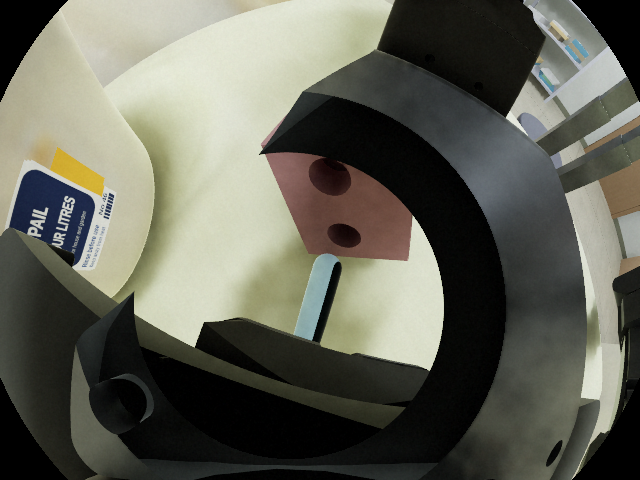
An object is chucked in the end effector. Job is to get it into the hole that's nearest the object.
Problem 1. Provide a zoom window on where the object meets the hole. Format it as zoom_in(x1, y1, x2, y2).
zoom_in(260, 210, 400, 350)
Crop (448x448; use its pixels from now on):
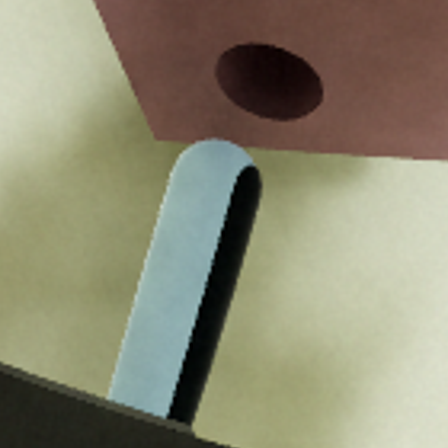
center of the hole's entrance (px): (268, 84)
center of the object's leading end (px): (227, 146)
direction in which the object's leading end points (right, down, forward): [0.28, -0.84, 0.46]
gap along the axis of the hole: 8 mm
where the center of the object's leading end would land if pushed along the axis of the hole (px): (238, 106)
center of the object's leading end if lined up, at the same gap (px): (258, 125)

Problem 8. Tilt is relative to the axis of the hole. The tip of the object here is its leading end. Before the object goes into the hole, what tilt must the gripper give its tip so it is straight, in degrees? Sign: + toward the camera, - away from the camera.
-8°

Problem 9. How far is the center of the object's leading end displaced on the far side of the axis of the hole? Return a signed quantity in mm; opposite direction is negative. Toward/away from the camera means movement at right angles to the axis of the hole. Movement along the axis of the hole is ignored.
7

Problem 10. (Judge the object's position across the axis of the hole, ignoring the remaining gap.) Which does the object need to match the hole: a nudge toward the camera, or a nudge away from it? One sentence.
It needs a nudge toward the camera.
